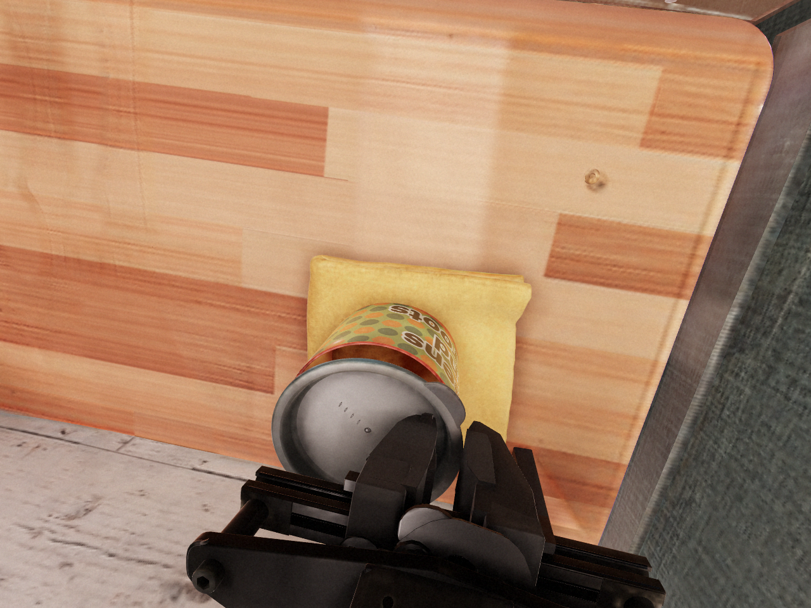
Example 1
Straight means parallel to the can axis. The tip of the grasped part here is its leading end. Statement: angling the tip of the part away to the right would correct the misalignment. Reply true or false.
true
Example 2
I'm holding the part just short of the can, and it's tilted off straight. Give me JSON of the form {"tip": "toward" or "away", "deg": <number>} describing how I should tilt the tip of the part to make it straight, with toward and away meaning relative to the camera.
{"tip": "away", "deg": 5}
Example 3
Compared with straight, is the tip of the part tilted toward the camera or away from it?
The tip is tilted 5° toward the camera.
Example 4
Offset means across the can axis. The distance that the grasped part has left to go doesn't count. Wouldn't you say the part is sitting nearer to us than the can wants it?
No
